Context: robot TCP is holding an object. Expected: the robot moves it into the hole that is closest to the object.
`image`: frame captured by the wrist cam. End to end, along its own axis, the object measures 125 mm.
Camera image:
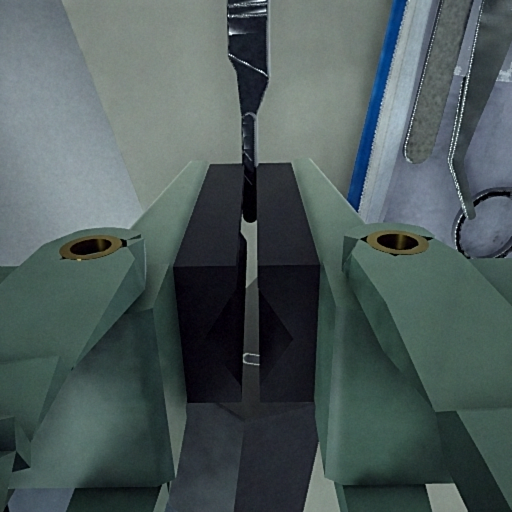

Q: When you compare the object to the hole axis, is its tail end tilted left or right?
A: left
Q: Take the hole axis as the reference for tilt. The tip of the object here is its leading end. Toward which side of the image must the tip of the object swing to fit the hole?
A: Left
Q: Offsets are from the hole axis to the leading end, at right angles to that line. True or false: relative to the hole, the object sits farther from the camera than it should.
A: True
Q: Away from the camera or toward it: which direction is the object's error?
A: Away from the camera.
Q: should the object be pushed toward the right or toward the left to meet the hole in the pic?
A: toward the right
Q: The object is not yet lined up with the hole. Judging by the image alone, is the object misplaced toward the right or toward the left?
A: Toward the left
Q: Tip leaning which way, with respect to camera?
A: Toward the camera.
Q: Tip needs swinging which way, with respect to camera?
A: Away from the camera.
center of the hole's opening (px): (254,359)
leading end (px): (250,222)
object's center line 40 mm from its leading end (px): (248,25)
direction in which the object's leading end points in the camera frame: [0.01, 0.98, 0.18]
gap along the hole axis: 34 mm
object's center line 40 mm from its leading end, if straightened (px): (272,16)
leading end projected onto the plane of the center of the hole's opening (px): (237,351)
